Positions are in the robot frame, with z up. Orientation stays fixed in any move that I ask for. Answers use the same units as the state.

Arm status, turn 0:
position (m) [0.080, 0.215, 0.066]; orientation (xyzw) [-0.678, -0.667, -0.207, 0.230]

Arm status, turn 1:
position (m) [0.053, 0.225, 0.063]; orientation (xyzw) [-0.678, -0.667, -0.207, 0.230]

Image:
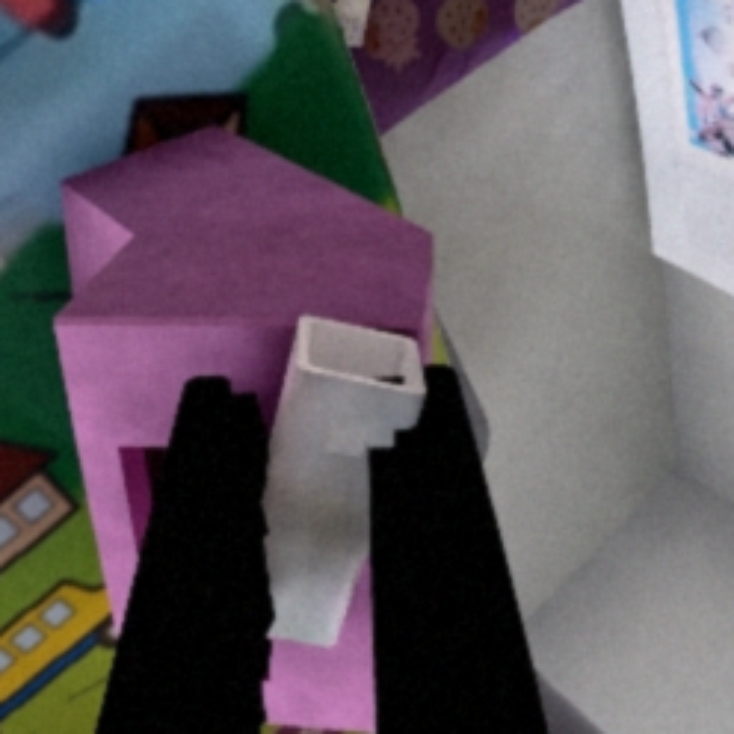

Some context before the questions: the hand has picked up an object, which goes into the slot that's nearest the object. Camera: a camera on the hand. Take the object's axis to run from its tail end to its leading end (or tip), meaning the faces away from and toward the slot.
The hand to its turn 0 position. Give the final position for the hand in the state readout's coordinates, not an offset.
[0.080, 0.215, 0.066]

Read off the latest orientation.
[-0.678, -0.667, -0.207, 0.230]
